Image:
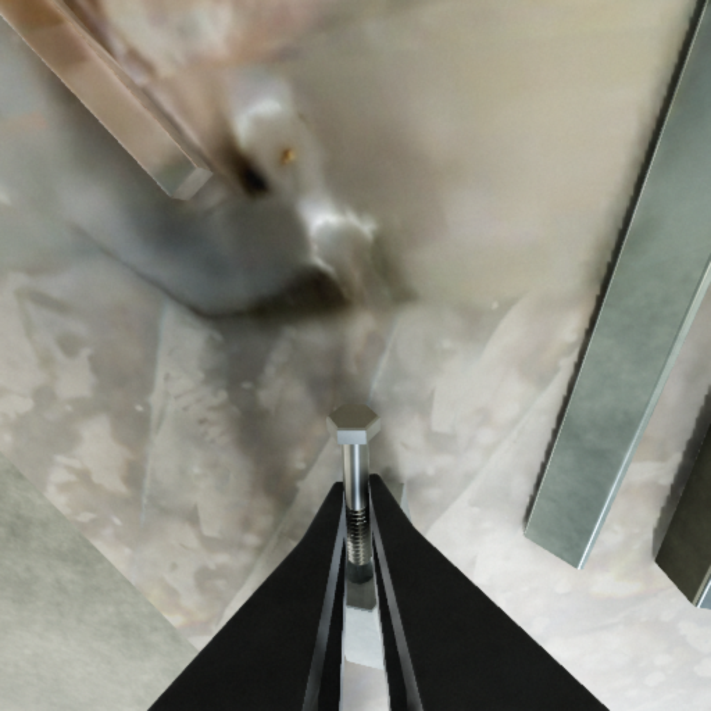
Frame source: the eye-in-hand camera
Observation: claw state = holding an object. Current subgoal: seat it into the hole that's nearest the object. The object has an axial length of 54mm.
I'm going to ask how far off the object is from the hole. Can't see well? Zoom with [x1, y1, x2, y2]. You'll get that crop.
[260, 470, 400, 610]
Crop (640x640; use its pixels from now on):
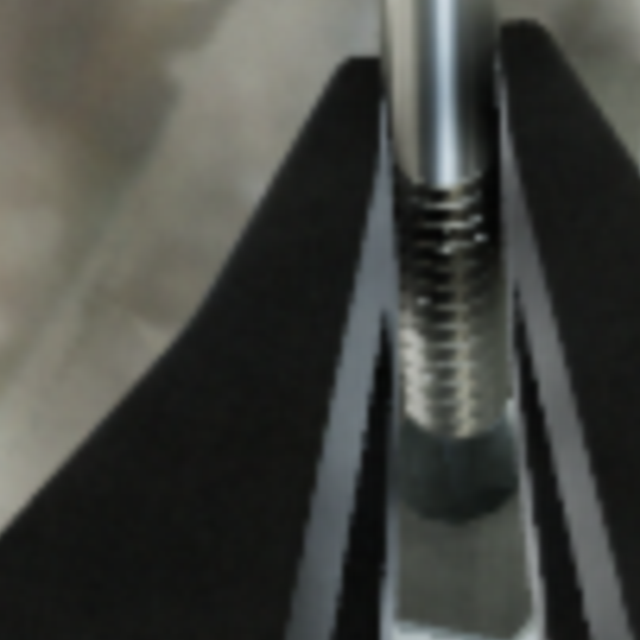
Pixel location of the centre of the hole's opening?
(461, 452)
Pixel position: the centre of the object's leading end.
(457, 396)
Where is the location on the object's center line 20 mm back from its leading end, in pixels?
(446, 187)
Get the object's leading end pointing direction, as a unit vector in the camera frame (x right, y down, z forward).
[0.04, 0.93, 0.37]
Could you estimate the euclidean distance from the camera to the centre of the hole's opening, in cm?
13.4 cm
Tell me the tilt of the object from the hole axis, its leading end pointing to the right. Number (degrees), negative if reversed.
-9
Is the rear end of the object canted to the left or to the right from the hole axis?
right
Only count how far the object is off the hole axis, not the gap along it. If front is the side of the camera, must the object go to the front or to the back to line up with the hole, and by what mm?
To the front, 1.9 mm.
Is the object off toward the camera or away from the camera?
away from the camera
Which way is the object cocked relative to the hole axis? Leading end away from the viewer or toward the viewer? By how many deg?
away, 4°
